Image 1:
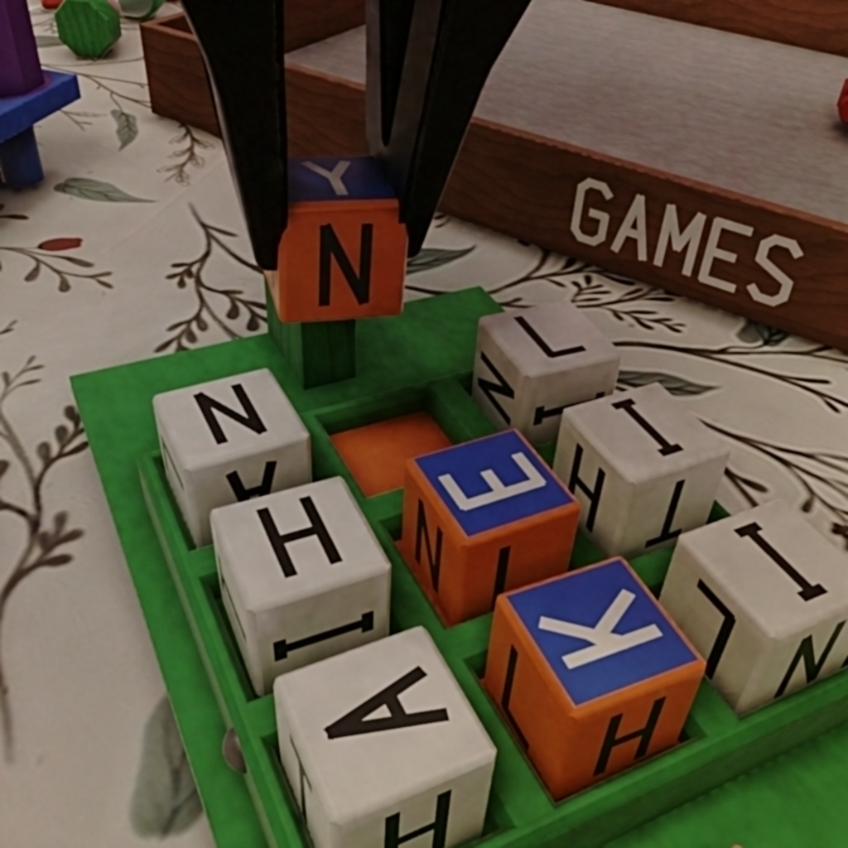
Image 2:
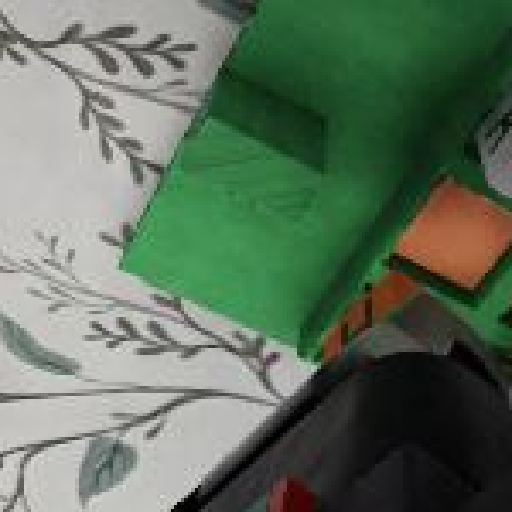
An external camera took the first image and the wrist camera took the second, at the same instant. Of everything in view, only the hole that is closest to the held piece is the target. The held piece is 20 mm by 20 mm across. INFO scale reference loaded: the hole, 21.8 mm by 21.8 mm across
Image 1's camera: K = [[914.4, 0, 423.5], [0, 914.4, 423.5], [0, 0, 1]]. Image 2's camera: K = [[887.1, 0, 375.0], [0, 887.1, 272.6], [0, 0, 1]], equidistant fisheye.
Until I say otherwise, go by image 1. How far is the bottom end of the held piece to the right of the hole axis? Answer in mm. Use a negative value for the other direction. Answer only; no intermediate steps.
-12.1
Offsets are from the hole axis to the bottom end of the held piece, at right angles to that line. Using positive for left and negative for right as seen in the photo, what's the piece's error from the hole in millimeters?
+12.1 mm
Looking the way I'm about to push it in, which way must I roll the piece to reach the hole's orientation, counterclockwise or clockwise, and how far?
Counterclockwise, 10°.
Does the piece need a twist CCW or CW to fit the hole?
It needs a 10° twist CCW.
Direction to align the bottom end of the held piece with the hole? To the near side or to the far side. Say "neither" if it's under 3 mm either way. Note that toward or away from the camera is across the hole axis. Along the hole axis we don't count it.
Near side
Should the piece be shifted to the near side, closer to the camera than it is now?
Yes
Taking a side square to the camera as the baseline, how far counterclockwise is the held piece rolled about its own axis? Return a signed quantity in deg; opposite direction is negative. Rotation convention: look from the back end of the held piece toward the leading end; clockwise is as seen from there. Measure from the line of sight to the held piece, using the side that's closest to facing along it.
12
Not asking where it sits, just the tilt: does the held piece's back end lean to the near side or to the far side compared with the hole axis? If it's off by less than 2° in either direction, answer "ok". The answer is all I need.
Far side
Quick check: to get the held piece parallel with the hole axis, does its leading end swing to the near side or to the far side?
Far side
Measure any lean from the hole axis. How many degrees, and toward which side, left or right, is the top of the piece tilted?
2 degrees, right
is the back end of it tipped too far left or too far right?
right
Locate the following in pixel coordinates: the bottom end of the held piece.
(330, 292)
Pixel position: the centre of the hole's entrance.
(399, 437)
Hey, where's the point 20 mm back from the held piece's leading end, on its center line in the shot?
(333, 177)
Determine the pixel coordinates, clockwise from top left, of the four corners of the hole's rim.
(315, 415), (429, 385), (488, 460), (365, 496)
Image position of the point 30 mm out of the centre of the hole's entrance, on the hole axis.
(405, 293)
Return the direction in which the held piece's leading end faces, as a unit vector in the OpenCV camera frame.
[-0.08, 0.81, 0.59]
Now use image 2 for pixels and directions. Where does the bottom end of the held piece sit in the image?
(398, 331)
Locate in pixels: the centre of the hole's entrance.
(460, 246)
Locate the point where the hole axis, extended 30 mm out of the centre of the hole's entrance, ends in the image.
(478, 338)
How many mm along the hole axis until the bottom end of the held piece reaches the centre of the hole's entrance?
25.8 mm
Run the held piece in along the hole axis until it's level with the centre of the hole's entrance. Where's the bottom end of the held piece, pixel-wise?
(393, 252)
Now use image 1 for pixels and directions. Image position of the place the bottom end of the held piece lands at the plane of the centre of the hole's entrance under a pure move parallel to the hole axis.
(333, 413)
